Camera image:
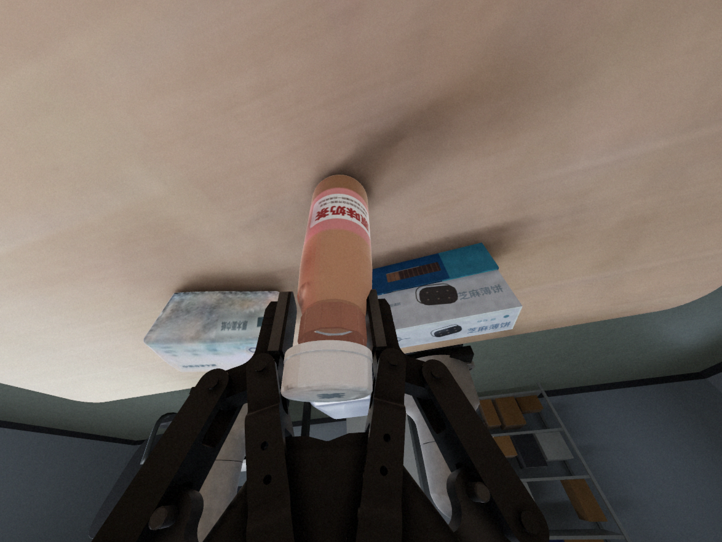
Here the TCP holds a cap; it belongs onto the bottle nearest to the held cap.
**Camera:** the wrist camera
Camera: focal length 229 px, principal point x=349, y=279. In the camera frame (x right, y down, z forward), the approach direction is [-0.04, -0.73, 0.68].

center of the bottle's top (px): x=332, y=345
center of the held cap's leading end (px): x=329, y=355
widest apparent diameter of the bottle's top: 69 px
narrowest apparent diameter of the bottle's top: 33 px
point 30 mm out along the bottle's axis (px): x=332, y=412
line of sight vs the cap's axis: 73 degrees
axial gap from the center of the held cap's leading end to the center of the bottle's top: 6.6 mm
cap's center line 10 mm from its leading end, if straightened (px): x=328, y=377
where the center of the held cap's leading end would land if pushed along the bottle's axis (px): x=329, y=342
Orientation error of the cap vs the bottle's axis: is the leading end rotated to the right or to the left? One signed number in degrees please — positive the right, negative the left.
0
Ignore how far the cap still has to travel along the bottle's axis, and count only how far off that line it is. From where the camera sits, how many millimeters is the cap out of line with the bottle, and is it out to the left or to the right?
1.8 mm, to the left
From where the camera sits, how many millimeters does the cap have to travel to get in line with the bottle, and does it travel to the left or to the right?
1.8 mm, to the right
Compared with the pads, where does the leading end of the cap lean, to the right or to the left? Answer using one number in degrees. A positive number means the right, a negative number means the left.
1
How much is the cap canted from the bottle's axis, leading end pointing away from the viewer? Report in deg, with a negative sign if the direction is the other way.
-7
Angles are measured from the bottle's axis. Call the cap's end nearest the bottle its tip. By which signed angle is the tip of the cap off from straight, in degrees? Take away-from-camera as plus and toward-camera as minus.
-7°
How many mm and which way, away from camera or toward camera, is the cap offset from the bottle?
2.6 mm toward the camera.
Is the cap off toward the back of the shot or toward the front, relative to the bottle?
Toward the front
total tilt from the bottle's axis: 7 degrees
